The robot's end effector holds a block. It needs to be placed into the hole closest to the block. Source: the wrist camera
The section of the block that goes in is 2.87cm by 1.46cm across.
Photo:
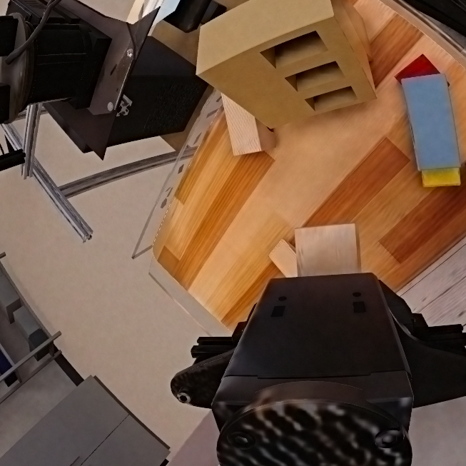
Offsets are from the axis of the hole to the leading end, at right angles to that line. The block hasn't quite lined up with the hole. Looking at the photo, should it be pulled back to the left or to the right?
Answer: It should be pulled back to the right.

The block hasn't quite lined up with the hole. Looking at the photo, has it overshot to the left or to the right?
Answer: It has overshot to the left.

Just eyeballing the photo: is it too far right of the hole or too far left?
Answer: It's too far left.

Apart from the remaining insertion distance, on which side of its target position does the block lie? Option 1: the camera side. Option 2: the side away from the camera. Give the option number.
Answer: 1

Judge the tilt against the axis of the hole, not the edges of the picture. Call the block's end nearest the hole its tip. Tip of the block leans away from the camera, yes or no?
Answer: No

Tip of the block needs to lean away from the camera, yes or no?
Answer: Yes

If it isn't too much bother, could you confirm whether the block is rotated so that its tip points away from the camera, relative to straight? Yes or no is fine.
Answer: No
